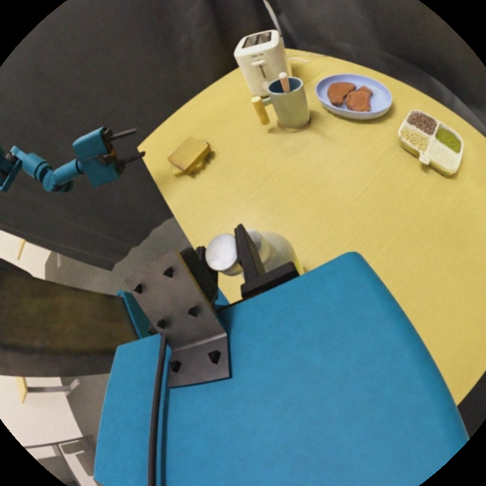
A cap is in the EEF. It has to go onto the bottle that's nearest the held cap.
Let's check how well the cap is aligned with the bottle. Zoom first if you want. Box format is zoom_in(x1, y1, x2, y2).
zoom_in(190, 220, 300, 330)
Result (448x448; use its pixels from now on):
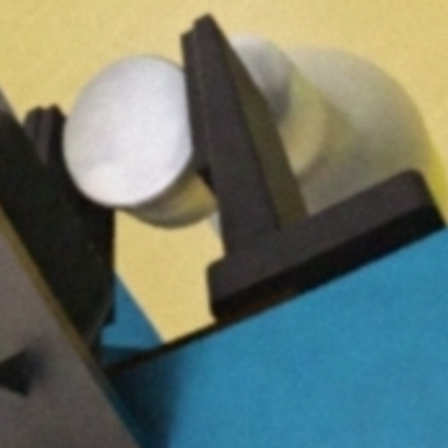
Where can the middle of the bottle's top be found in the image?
(235, 95)
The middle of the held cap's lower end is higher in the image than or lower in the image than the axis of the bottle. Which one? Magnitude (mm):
13.5 mm lower
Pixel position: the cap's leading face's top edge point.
(180, 92)
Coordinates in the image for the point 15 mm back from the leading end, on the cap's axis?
(146, 139)
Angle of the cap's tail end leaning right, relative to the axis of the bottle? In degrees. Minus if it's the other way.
-1
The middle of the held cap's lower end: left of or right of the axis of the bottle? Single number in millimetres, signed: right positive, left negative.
-10.8
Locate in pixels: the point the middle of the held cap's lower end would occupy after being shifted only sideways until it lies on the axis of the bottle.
(229, 90)
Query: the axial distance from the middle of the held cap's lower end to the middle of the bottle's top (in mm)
3.6
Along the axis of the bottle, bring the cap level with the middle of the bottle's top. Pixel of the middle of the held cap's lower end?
(186, 164)
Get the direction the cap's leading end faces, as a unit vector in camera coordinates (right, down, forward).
[0.37, 0.33, 0.87]
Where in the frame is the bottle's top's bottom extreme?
(235, 160)
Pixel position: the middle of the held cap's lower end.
(179, 160)
